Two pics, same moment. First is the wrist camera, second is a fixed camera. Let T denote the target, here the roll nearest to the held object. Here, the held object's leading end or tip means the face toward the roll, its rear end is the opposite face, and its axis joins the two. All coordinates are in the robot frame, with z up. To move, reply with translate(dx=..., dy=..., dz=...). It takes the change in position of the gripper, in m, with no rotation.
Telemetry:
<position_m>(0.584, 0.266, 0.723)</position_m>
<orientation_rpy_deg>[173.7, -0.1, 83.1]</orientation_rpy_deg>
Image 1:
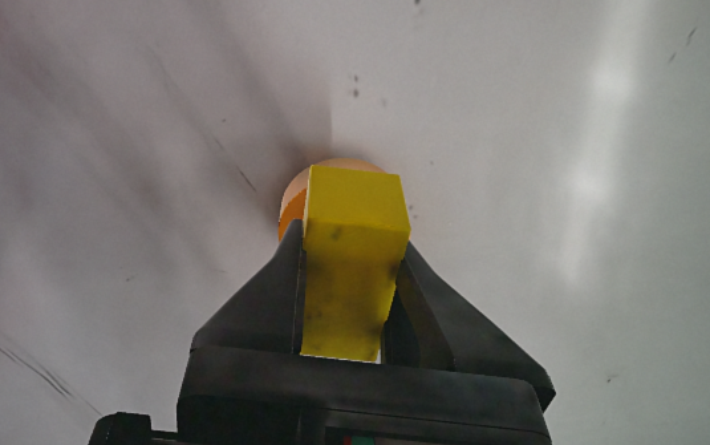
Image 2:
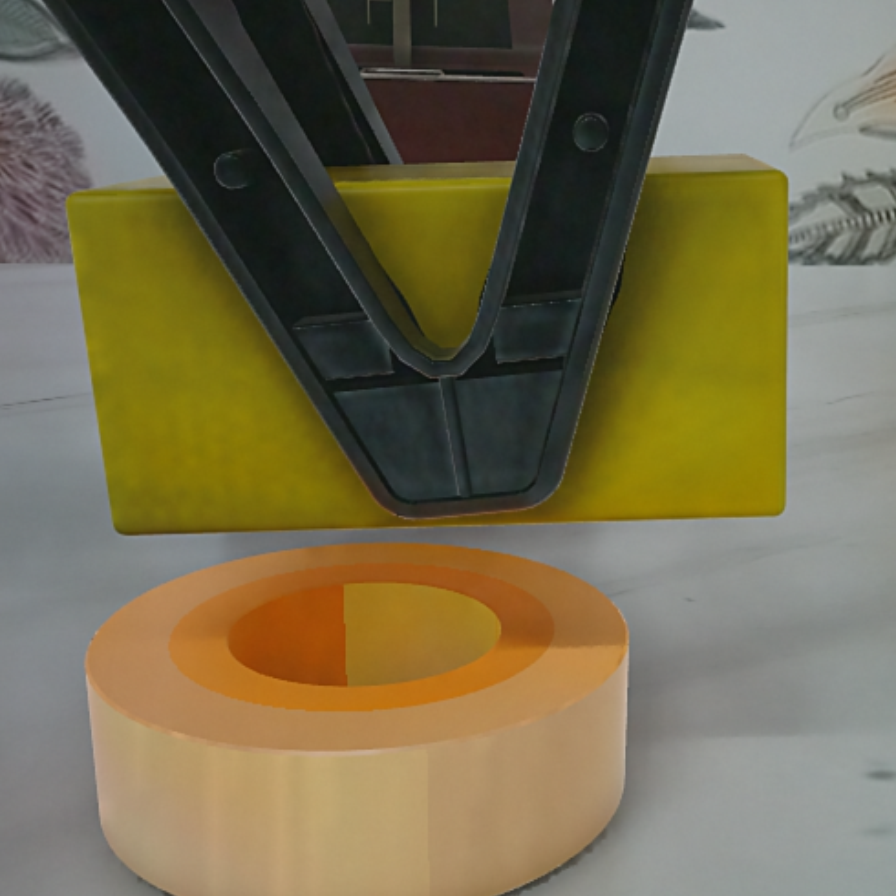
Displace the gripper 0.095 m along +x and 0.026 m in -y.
translate(dx=0.095, dy=-0.026, dz=0.000)
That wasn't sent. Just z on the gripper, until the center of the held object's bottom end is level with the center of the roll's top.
translate(dx=0.000, dy=0.000, dz=-0.014)
